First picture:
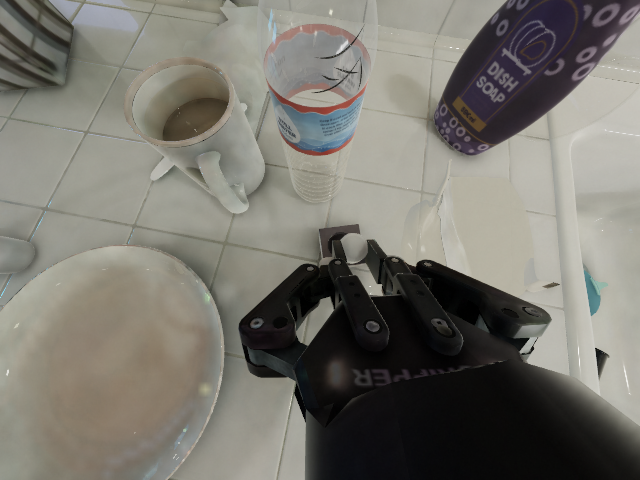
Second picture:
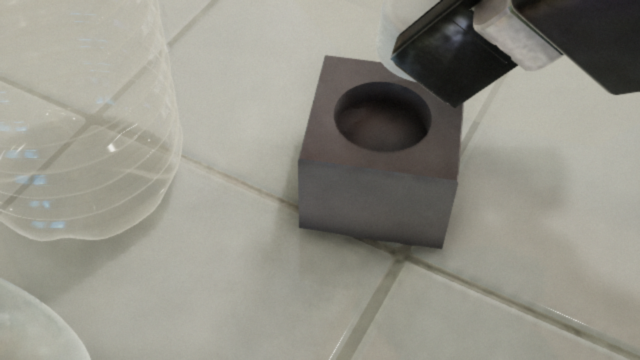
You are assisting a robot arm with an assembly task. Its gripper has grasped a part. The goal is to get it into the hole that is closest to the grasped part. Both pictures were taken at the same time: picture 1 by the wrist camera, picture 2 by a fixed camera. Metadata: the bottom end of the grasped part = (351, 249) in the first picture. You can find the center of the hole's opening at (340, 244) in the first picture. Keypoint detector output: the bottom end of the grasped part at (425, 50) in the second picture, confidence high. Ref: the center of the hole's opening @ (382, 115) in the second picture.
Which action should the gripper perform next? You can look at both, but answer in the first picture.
Move the part 6.8 mm to the left and 8.1 mm toward the top of the picture. Then guide it straight in.
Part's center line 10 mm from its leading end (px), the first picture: (353, 247)
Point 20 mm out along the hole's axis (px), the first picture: (343, 240)
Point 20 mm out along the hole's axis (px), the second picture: (388, 60)
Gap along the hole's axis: 19.9 mm
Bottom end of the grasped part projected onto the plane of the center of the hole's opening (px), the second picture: (416, 105)
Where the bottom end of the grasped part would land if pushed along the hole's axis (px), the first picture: (347, 252)
